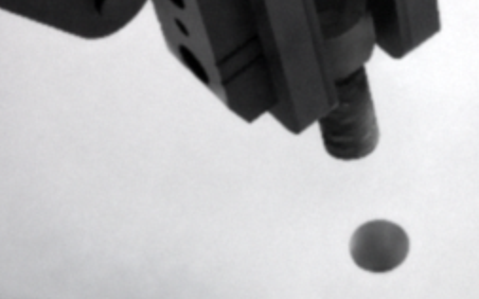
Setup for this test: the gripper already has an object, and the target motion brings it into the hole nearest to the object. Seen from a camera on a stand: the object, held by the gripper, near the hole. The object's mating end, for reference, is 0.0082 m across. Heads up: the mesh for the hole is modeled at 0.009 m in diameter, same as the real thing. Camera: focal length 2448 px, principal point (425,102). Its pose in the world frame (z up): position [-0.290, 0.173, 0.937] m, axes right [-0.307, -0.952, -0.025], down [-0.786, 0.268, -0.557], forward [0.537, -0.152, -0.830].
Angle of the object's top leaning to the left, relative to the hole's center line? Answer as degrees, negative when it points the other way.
5
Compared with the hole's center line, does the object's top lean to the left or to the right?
left
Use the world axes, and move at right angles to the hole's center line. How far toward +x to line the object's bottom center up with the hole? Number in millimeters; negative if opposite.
-4.4
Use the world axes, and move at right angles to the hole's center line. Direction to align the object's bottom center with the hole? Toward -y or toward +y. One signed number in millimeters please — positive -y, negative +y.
1.6
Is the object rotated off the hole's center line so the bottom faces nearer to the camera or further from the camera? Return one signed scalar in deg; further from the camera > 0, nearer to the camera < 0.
-8
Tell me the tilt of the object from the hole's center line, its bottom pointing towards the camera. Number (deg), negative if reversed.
8
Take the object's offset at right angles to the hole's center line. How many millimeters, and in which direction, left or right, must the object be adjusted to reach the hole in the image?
2.5 mm, right
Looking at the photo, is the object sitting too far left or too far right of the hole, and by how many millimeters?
Too far left, 2.5 mm
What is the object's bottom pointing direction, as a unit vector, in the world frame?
[-0.15, -0.06, -0.99]
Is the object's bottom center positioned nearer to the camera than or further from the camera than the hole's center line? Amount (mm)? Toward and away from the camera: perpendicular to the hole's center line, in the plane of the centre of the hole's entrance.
3.9 mm further
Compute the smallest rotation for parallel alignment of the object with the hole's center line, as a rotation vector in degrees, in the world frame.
[4, -9, 0]
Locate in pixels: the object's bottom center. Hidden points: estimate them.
(352,140)
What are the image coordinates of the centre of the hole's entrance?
(378,245)
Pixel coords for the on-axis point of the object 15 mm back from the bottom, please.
(335,71)
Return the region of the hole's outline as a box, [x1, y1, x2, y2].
[349, 220, 408, 271]
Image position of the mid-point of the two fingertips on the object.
(317,15)
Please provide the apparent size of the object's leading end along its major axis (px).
57
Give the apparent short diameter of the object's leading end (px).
43
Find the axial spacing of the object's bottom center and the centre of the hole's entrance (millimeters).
23.4
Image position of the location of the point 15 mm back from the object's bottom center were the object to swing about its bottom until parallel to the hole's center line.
(347,81)
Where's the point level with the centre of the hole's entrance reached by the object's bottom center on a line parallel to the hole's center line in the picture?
(360,225)
